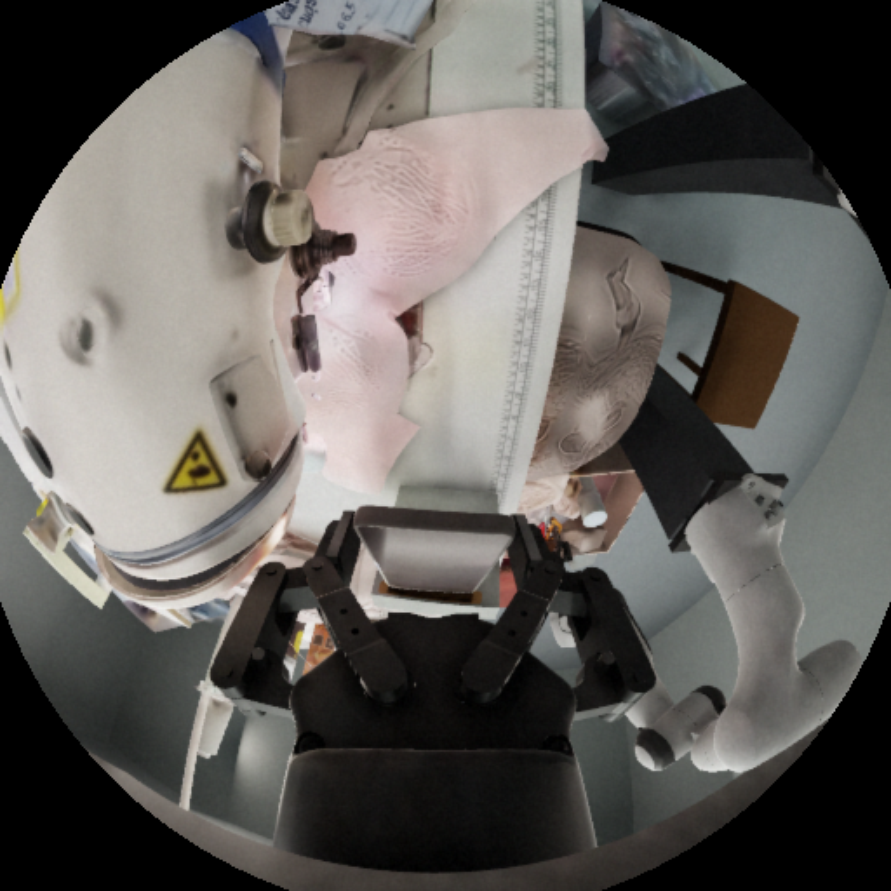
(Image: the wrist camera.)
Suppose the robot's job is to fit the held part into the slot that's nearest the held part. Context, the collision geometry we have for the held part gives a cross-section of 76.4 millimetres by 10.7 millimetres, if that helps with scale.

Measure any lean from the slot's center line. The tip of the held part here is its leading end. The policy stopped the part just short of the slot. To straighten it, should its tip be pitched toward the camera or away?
Its tip should be pitched toward the camera.

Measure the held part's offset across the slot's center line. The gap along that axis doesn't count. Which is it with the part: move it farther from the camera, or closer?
Move it closer to the camera, 3.9 mm.

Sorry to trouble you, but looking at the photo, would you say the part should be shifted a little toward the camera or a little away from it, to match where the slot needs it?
toward

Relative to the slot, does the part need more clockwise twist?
Yes.

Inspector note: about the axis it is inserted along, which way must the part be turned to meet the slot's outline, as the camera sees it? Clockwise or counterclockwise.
clockwise

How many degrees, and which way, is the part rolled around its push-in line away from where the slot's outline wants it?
3° counterclockwise.
